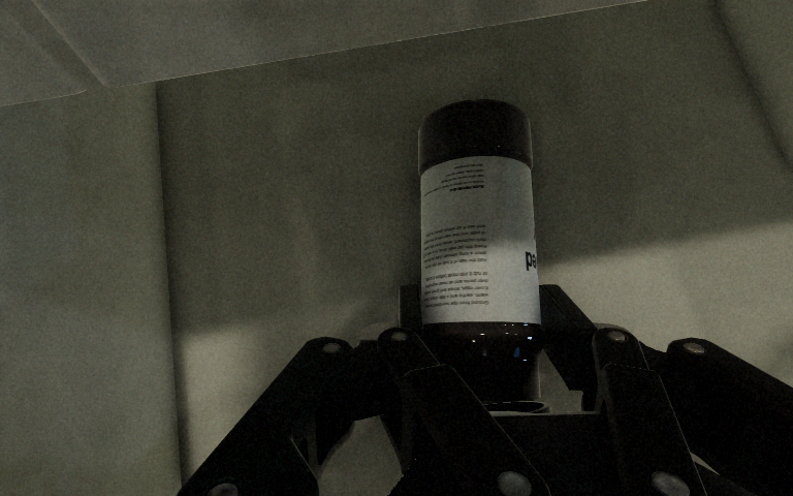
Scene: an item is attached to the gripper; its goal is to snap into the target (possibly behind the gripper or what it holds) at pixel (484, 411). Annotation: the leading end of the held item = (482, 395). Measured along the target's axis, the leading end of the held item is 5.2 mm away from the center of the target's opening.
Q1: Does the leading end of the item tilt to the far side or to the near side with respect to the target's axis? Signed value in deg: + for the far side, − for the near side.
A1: 0
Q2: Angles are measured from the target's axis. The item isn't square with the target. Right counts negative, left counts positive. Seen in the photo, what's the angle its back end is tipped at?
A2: -8°
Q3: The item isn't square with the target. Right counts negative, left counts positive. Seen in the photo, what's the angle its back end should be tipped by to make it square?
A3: 8°
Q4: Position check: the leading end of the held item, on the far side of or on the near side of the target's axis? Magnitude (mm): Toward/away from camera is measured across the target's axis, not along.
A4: Unclear from this view: probably between 4 mm to the near side and 8 mm to the far side. I'd look again from closer, or from another side.
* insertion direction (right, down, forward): [0.14, 0.96, -0.25]
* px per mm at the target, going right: 2.9
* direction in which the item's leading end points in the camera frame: [-0.01, 0.97, -0.23]
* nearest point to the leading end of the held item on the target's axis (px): (481, 395)
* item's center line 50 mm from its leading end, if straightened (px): (458, 259)
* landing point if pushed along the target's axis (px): (485, 410)
